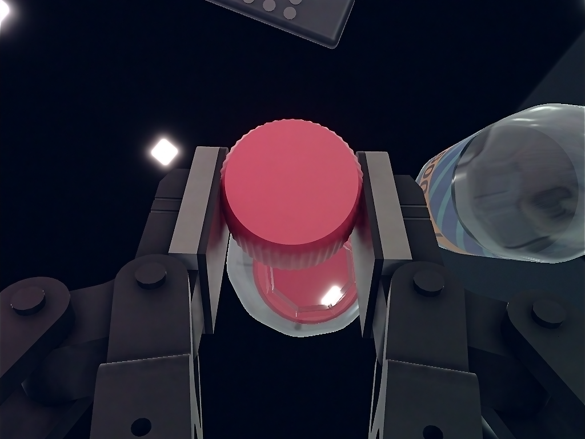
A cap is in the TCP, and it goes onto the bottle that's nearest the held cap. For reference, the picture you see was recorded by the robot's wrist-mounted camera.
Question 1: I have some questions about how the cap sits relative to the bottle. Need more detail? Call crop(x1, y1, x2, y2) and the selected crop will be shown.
crop(140, 79, 500, 439)
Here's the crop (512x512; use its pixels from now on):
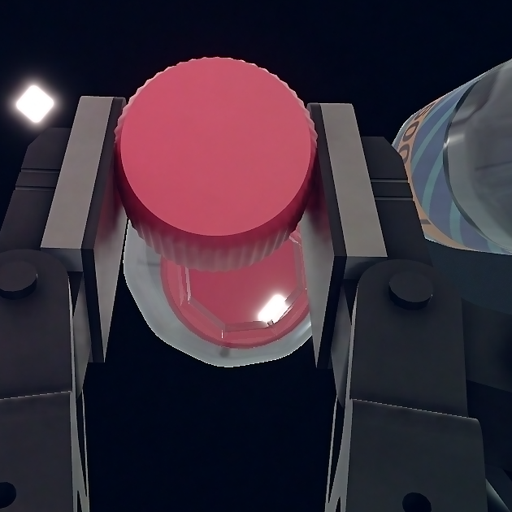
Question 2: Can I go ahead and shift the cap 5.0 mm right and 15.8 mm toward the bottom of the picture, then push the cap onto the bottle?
Not yet. Swing the cap's tail end 16 degrees toward the bottom of the picture, pivoting on its leading end. Then make that move, and slide it straight on.
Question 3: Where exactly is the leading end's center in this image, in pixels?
[214, 179]
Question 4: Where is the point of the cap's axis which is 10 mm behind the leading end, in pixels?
[215, 158]
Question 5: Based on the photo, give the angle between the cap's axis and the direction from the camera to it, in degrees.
19
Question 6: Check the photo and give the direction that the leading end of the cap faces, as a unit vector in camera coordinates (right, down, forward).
[-0.01, 0.29, 0.96]
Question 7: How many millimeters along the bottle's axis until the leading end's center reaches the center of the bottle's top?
Can't tell exactly from nearly end-on: about 5 to 21 mm. A look from the side would help.
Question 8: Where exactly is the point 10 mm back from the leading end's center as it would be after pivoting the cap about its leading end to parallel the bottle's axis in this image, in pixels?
[214, 176]
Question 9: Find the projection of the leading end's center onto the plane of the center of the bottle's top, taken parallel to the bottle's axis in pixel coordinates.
[215, 183]
